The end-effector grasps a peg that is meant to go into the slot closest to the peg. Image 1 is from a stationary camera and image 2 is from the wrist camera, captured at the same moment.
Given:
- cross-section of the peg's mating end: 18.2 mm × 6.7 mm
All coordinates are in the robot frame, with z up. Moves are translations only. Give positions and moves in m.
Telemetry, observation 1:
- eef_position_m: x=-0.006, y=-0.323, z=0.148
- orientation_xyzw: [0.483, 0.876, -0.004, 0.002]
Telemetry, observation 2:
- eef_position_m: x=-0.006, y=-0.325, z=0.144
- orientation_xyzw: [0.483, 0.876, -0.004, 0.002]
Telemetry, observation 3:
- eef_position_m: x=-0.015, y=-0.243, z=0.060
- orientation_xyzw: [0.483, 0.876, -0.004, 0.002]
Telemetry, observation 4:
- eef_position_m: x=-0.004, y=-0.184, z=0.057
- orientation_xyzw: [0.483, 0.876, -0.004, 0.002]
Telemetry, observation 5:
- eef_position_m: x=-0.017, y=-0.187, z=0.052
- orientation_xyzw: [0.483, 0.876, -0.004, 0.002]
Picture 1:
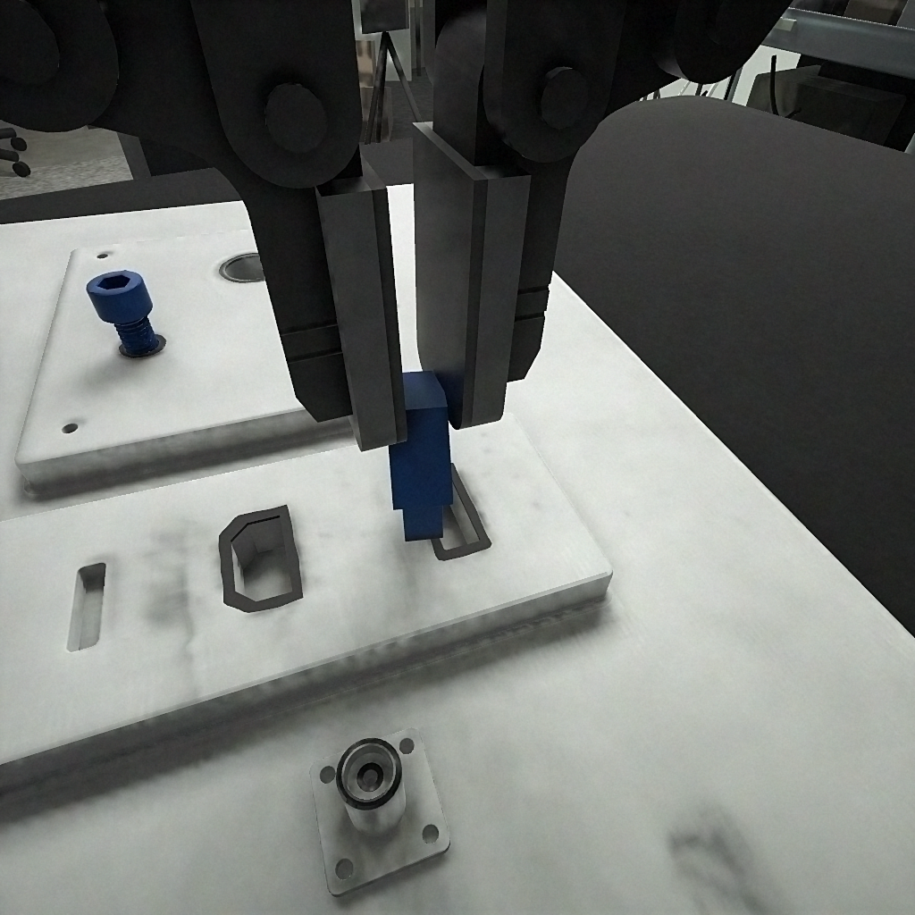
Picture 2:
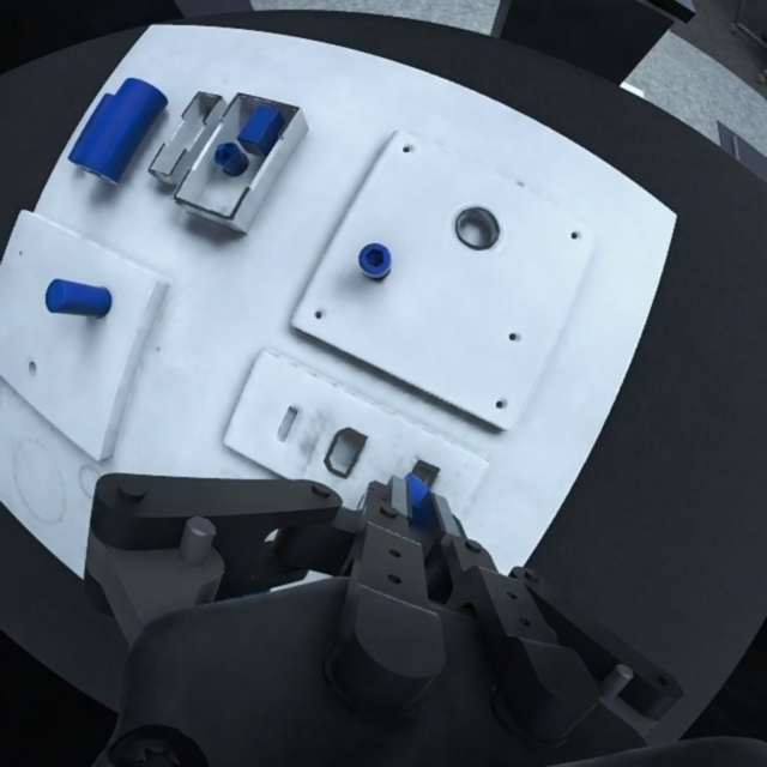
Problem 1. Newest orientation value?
[0.483, 0.876, -0.004, 0.002]
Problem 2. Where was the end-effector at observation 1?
x=-0.006, y=-0.323, z=0.148
